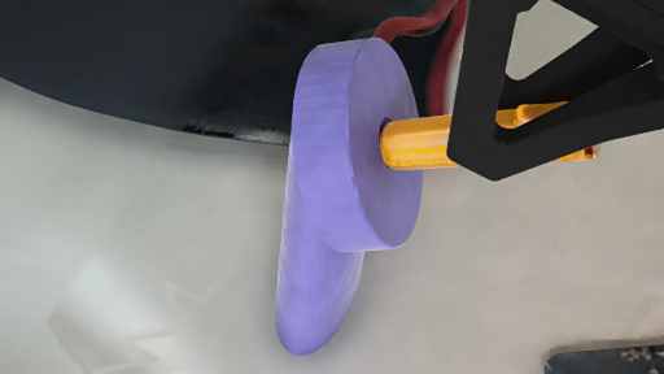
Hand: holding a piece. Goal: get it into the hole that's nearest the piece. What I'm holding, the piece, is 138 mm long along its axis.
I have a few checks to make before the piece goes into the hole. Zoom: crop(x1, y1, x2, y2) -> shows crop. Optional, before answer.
crop(310, 70, 440, 200)
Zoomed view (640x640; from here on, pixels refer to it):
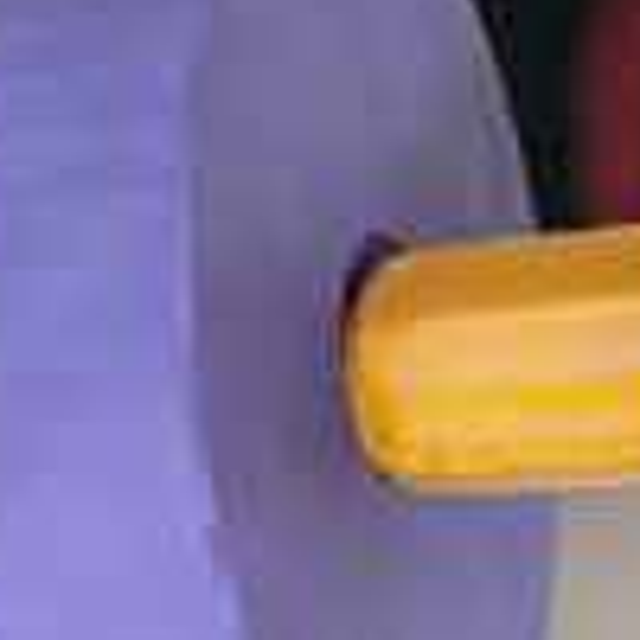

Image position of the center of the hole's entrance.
(388, 359)

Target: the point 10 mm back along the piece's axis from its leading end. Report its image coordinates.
(556, 360)

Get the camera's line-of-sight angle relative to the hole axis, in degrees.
70°

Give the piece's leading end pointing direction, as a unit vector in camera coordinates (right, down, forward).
[-0.92, 0.07, 0.38]

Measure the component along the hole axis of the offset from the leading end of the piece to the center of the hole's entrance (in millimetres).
1 mm

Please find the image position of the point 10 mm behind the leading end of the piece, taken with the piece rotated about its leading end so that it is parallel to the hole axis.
(555, 358)

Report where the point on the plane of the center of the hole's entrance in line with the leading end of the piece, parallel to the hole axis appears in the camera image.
(359, 377)

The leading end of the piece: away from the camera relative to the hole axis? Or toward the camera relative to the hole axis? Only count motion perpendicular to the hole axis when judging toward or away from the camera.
Toward
